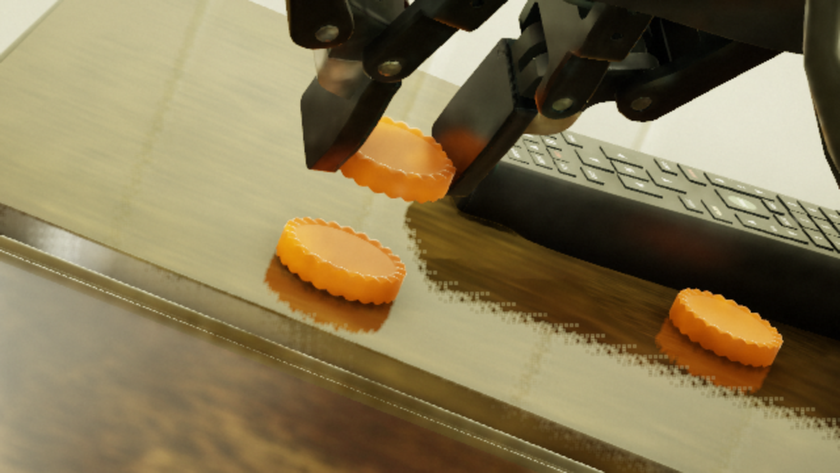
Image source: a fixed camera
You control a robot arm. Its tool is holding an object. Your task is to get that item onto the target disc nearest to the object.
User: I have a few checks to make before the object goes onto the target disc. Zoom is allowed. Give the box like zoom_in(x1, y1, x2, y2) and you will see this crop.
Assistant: zoom_in(270, 100, 520, 350)
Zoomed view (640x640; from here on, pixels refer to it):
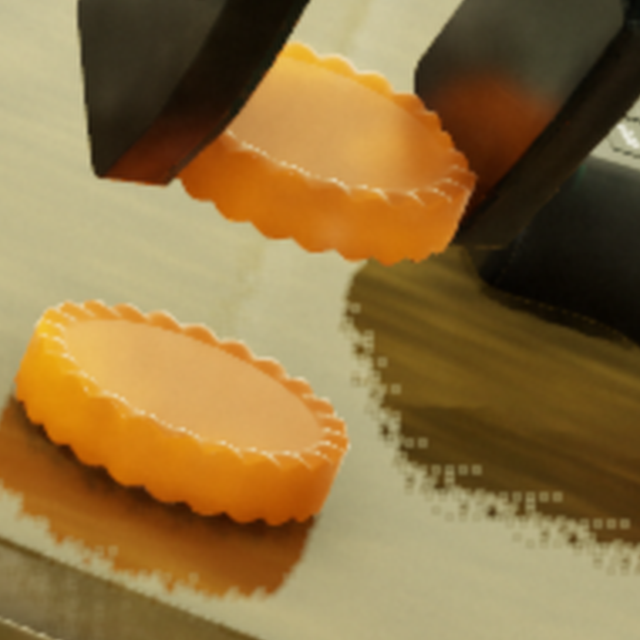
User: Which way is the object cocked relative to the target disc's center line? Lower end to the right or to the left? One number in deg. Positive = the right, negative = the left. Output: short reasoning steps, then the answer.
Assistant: Lower end at [293, 177]
10 mm back along its center line: [329, 84]
If it were straight, that would be at [333, 82]
The difference has a component of 2.1 px to the left
At about 10.79 px/mm, that's 2.1 / 10.79 = 0.2 mm
Its upper end leans asin(0.2 / 10) = 1° that way, so its lower end points to the right
Answer: 1
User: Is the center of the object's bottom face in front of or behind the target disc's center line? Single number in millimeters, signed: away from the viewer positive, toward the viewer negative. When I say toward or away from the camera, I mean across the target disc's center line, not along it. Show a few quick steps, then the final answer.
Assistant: Lower end at [293, 177], target disc at [195, 379]
Gap along the axis ≈ 22.7 mm
Pushed straight on, it lands at [204, 388]
Its miss has a component of 4.9 px toward the viewer
Scale that way ≈ 3.5 px/mm
Offset = 4.9 / 3.5 = 1.4 mm
Answer: -1.4
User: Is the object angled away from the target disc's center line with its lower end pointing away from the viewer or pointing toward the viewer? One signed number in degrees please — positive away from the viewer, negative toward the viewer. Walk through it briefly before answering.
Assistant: Lower end at [293, 177]
10 mm back along its center line: [329, 84]
If it were straight, that would be at [333, 82]
The difference has a component of 3.0 px toward the viewer
At about 2.93 px/mm, that's 3.0 / 2.93 = 1.0 mm
Its upper end leans asin(1.0 / 10) = 6° that way, so its lower end points away from the viewer
Answer: 6
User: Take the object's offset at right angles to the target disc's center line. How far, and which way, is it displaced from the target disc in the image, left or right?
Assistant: 1.1 mm right
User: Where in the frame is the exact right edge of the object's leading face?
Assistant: [451, 240]
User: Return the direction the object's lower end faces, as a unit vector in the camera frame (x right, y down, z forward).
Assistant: [-0.35, 0.84, 0.41]
